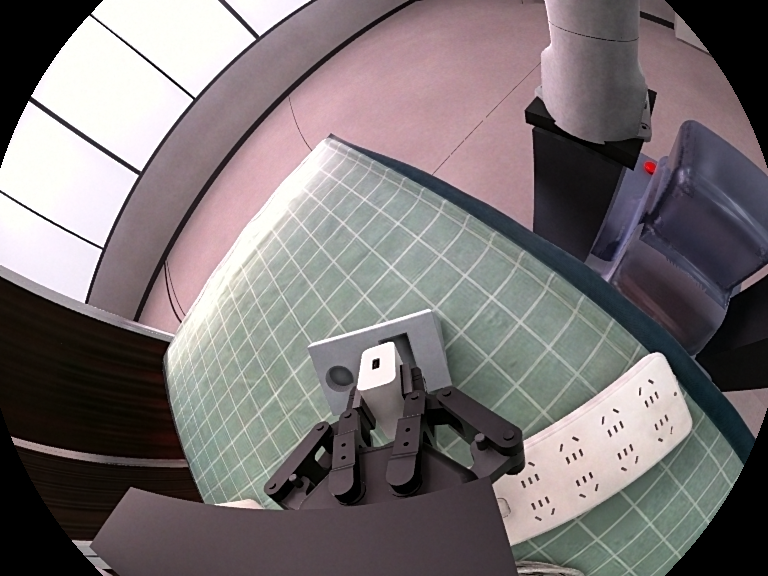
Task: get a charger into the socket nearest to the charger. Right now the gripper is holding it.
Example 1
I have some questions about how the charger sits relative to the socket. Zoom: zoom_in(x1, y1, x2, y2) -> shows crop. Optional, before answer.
zoom_in(330, 270, 480, 420)
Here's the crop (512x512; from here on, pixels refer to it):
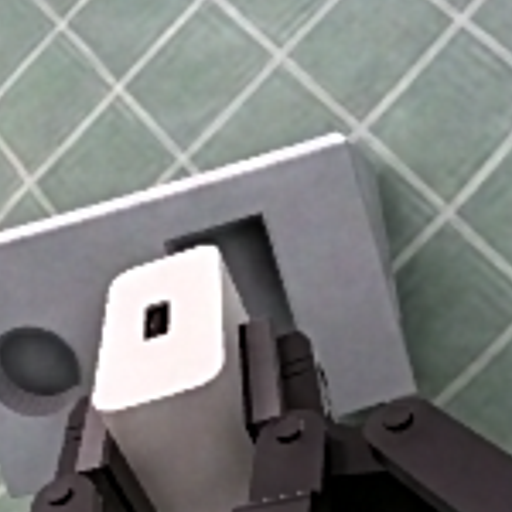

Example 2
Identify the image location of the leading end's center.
[204, 342]

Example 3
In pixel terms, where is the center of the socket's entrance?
[240, 316]

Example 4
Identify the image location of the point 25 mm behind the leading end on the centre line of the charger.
[205, 409]

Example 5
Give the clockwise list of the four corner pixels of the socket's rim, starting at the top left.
[163, 241], [261, 212], [314, 387], [219, 414]

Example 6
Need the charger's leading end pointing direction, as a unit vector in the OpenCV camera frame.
[0.01, -0.31, 0.95]

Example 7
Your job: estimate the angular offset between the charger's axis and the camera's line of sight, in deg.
35.0

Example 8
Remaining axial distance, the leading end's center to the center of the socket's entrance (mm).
Hard to tell from this far: probably 12 to 37 mm. A closer look would settle it.

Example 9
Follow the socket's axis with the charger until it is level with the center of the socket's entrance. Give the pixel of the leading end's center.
[205, 312]

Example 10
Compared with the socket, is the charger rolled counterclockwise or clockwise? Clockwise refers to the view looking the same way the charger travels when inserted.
Counterclockwise

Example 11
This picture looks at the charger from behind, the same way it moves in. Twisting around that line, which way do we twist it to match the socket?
Clockwise.

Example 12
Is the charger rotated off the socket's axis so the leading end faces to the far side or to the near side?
Near side

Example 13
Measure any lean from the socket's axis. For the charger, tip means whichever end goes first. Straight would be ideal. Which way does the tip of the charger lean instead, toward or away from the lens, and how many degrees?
Toward the lens, 16.6°

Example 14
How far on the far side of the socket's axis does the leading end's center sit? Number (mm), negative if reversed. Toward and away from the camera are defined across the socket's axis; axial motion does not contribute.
-1

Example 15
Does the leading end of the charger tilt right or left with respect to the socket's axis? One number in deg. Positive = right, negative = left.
-1.1

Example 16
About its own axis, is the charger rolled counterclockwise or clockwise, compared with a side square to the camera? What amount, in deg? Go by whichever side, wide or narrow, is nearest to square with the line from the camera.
20.5 degrees counterclockwise
